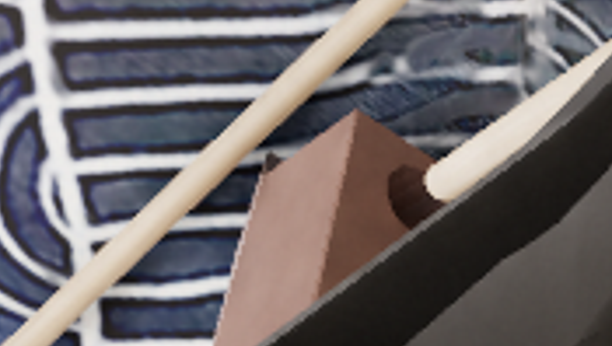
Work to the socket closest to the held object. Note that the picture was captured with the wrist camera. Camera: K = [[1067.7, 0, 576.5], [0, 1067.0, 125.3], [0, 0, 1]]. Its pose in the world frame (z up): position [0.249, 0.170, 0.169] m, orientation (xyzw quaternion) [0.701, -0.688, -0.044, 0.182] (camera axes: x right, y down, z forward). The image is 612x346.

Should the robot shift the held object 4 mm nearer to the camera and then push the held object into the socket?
No. That move goes the wrong way. Swing the held object's rear end 16 degrees further from the camera, pivoting on its leading end. Move the held object 4 mm further from the camera. Then slide it straight in.

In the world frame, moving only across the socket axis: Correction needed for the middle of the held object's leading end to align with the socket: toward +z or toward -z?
-z

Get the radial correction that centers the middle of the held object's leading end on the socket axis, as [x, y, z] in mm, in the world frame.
[0.0, -2.4, -3.1]

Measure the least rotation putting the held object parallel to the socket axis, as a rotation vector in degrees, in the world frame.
[13, 8, -6]

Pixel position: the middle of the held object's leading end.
(441, 183)

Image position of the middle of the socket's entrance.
(417, 200)

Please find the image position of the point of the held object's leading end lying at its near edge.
(427, 192)

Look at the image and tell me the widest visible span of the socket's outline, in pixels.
77 px

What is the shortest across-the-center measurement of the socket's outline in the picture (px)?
50 px

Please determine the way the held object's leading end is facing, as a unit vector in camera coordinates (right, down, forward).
[-0.57, 0.36, 0.74]

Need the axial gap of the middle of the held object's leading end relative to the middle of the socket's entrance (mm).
8 mm

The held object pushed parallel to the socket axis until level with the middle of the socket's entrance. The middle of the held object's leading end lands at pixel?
(400, 209)
